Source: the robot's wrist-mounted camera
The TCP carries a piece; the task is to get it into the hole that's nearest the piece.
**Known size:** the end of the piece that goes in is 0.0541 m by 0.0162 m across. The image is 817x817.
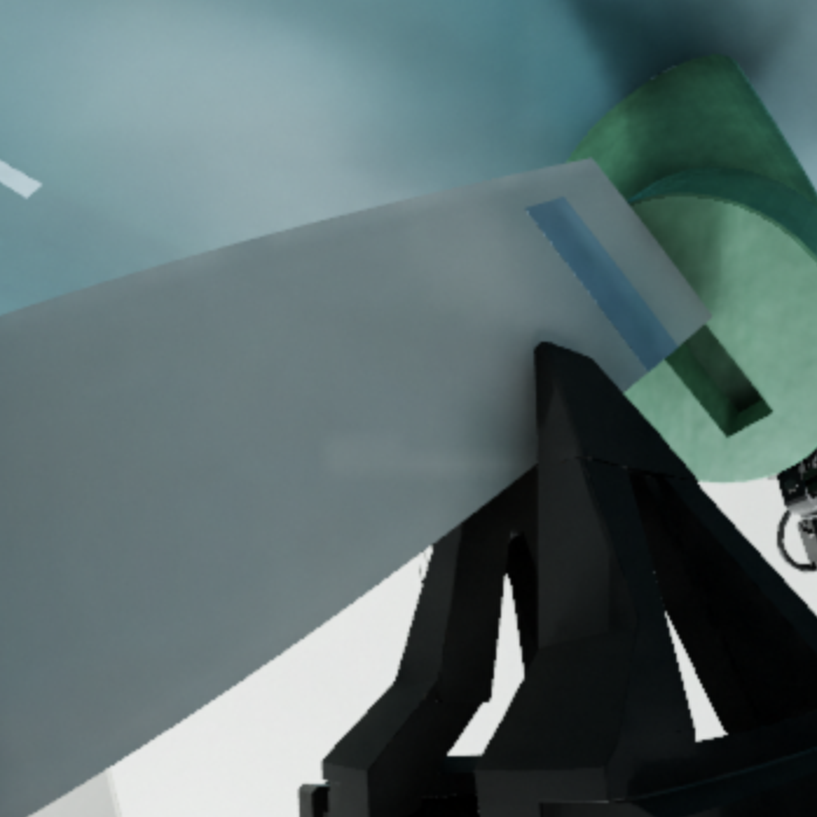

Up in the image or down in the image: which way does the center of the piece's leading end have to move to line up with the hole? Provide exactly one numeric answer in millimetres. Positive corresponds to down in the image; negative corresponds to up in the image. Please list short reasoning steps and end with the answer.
Leading end at (632, 252), hole at (692, 352)
Gap along the axis ≈ 3.4 mm
Pushed straight in, it lands at (636, 248)
Its miss has a component of 88.8 px up in the image
Scale that way ≈ 3.22 px/mm
Offset = 88.8 / 3.22 = 27.6 mm
Final answer: +27.6
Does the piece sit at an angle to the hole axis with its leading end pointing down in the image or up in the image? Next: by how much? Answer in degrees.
Down, 5°
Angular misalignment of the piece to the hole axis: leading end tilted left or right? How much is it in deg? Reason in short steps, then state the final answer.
Leading end at (632, 252)
50 mm back along its center line: (528, 303)
If it were straight, that would be at (545, 326)
The difference has a component of 18.8 px left
At about 4.23 px/mm, that's 18.8 / 4.23 = 4.4 mm
Its back end leans asin(4.4 / 50) = 5° that way, so its leading end points right
Final answer: Right, 5°
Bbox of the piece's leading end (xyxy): [556, 157, 713, 347]
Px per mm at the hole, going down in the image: 3.1
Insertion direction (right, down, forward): [0.51, -0.38, 0.77]
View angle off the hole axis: 32°
